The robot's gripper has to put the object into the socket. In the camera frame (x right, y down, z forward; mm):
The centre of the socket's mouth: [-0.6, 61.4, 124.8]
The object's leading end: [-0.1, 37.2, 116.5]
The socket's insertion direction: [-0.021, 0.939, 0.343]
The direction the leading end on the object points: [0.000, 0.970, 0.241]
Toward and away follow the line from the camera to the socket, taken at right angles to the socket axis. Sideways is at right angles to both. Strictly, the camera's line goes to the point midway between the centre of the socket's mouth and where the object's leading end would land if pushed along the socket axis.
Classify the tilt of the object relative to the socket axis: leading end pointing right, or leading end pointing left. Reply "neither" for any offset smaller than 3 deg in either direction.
neither
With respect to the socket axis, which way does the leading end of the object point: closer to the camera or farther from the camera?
closer
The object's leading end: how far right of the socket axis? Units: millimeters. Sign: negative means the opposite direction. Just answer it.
0
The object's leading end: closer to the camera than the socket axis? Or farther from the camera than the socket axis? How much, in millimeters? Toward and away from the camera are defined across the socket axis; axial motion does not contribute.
0 mm
